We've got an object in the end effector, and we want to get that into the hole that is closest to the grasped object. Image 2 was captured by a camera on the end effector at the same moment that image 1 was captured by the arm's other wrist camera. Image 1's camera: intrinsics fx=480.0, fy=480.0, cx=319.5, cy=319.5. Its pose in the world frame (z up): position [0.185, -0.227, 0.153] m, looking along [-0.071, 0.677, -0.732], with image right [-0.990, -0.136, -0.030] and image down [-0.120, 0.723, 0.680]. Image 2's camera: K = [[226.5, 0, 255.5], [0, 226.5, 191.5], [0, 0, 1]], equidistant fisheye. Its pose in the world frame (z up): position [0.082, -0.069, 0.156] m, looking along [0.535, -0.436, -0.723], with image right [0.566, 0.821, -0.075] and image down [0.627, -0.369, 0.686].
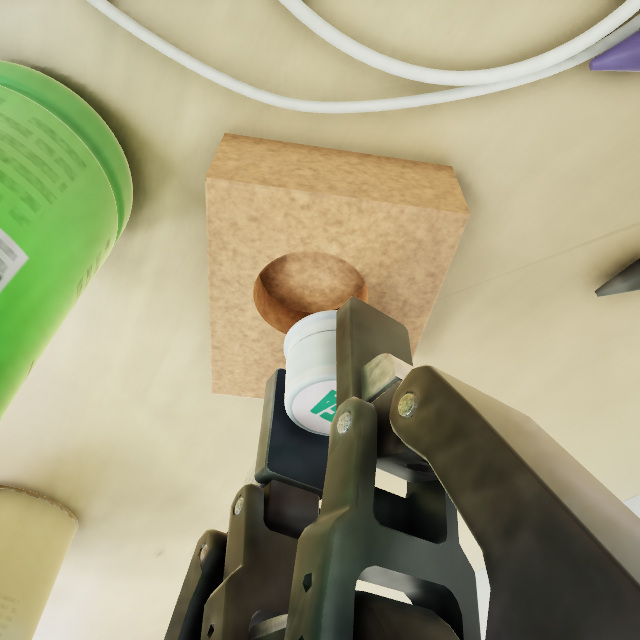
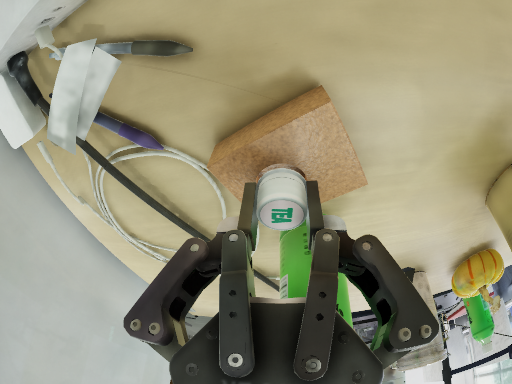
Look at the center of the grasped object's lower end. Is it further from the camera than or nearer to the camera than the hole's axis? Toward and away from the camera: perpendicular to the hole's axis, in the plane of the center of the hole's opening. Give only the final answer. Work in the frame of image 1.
further

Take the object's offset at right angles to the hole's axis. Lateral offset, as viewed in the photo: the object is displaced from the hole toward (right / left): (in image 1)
Right

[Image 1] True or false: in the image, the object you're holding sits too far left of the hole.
False
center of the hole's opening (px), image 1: (310, 298)
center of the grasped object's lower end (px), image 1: (335, 347)
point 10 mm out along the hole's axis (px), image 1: (309, 319)
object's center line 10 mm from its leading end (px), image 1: (335, 372)
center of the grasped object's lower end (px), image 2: (282, 188)
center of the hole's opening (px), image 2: (281, 184)
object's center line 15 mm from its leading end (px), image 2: (282, 205)
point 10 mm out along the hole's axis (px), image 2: (281, 194)
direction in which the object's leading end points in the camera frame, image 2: [0.08, -0.67, 0.73]
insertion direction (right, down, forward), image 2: [0.08, -0.69, 0.72]
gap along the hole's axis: 16.0 mm
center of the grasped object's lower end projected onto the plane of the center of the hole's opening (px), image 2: (281, 173)
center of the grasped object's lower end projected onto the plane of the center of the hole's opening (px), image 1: (335, 314)
